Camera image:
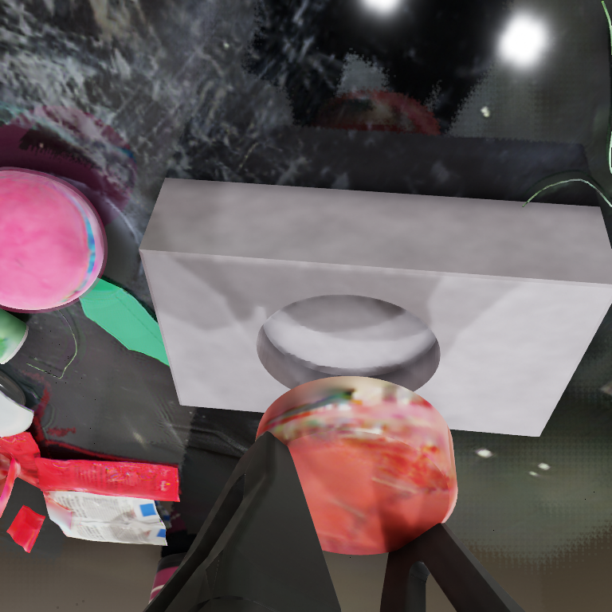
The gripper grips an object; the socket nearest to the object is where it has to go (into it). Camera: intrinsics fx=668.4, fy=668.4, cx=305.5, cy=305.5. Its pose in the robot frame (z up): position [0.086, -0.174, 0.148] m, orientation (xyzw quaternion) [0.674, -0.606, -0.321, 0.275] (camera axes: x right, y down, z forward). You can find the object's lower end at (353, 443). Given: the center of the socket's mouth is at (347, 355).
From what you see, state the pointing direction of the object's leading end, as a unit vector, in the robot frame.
[-0.23, -0.01, -0.97]
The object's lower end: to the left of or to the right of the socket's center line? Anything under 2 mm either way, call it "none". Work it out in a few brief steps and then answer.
Leading end at (353, 443), socket at (347, 355)
Gap along the axis ≈ 28.6 mm
Pushed straight in, it lands at (358, 357)
Its miss has a component of 12.0 px to the right
Scale that way ≈ 3.37 px/mm
Offset = 12.0 / 3.37 = 3.6 mm
So: Right
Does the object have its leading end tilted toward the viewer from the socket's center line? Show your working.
If it were straight, the object would be seen about 61° from end-on
It's seen about 48° from end-on
Its back end leans 61 - 48 = 13° toward the viewer, so its leading end points away from the viewer
So: No
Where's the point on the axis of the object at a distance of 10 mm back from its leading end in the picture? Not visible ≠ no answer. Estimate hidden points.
(352, 472)
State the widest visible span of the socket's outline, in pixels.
184
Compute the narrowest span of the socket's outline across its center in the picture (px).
109
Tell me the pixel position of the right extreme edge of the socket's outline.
(439, 362)
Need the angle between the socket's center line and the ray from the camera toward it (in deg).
54
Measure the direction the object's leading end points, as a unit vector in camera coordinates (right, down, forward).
[0.10, -0.59, 0.80]
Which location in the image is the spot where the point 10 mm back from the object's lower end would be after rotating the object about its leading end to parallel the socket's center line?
(351, 477)
